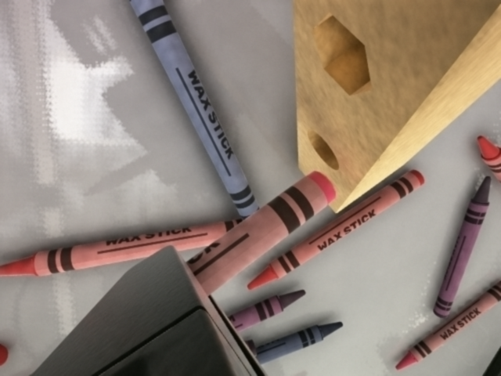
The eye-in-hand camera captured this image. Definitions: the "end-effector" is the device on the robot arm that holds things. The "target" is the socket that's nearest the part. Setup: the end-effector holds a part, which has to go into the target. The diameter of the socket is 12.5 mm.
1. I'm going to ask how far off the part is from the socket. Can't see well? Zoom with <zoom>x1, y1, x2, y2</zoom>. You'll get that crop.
<zoom>190, 70, 430, 310</zoom>
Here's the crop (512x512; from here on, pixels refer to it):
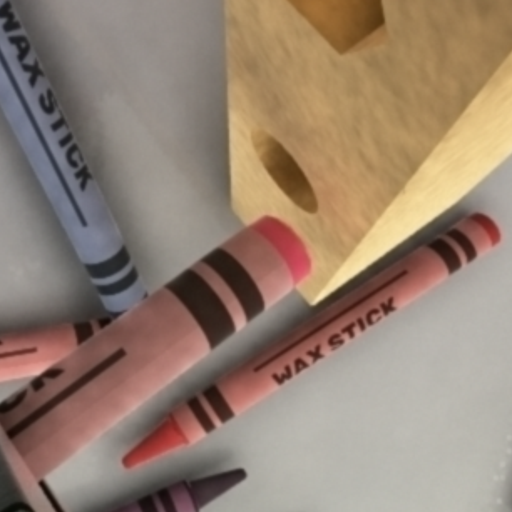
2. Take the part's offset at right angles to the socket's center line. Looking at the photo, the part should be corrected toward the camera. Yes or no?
No
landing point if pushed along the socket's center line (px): (334, 209)
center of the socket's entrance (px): (283, 171)
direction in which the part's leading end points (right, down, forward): [0.81, -0.56, 0.18]
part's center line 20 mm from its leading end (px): (137, 354)
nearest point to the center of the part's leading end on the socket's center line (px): (240, 201)
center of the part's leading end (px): (287, 243)
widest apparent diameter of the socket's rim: 106 px
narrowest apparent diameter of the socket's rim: 29 px
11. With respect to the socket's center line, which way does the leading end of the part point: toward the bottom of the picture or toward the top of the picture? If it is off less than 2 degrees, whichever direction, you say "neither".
neither
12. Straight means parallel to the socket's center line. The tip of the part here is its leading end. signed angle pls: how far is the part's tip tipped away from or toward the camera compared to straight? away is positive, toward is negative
+11°
